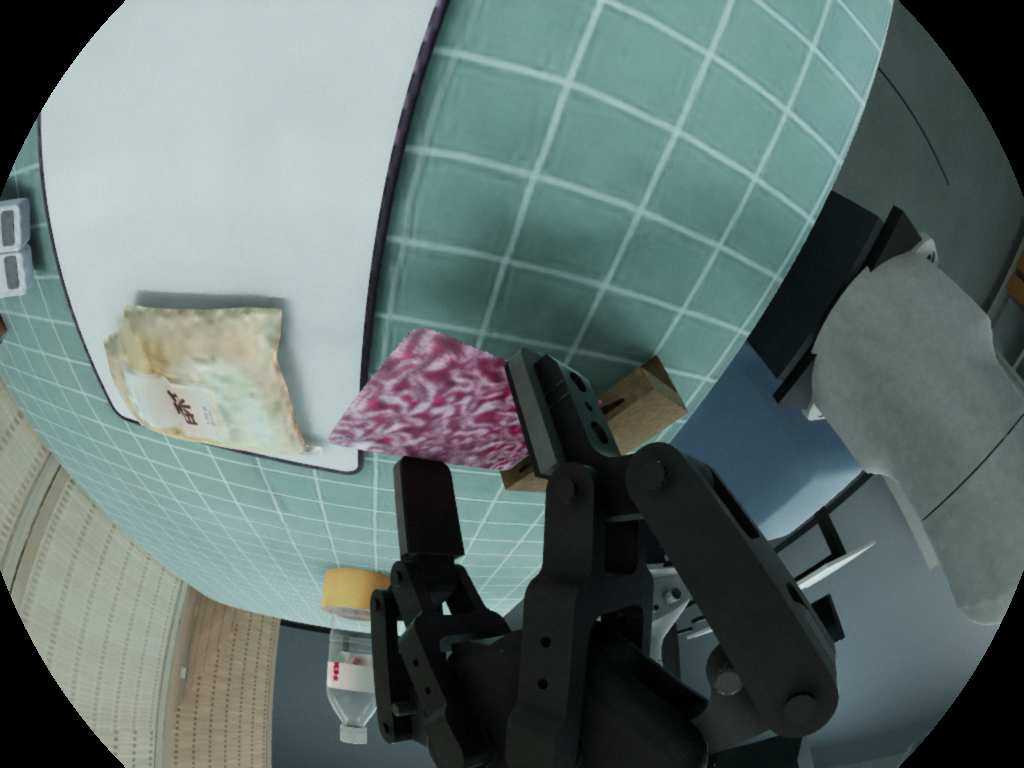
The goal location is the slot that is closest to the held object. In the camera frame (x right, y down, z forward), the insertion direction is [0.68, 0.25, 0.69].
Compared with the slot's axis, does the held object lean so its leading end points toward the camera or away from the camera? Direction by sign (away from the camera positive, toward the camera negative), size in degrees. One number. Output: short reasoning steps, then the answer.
Leading end at [552, 439]
50 mm back along its center line: [460, 417]
If it were straight, that would be at [460, 416]
The difference has a component of 1.0 px toward the camera
At about 1.86 px/mm, that's 1.0 / 1.86 = 0.5 mm
Its back end leans asin(0.5 / 50) = 1° that way, so its leading end points away from the camera
Answer: 1
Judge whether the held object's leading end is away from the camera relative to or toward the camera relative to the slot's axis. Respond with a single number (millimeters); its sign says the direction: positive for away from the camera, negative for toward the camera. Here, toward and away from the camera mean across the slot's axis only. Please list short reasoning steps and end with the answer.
Leading end at [552, 439], slot at [566, 435]
Gap along the axis ≈ 6.2 mm
Pushed straight in, it lands at [561, 441]
Its miss has a component of 3.6 px away from the camera
Scale that way ≈ 1.86 px/mm
Offset = 3.6 / 1.86 = 1.9 mm
Answer: 1.9
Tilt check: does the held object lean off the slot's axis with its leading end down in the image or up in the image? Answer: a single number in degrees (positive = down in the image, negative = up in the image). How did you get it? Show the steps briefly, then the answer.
Leading end at [552, 439]
50 mm back along its center line: [460, 417]
If it were straight, that would be at [460, 416]
The difference has a component of 0.9 px down in the image
At about 3.06 px/mm, that's 0.9 / 3.06 = 0.3 mm
Its back end leans asin(0.3 / 50) = 0° that way
Answer: 0
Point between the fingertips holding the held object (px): [472, 428]
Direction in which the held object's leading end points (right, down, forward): [0.67, 0.24, 0.70]
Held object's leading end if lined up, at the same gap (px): [557, 432]
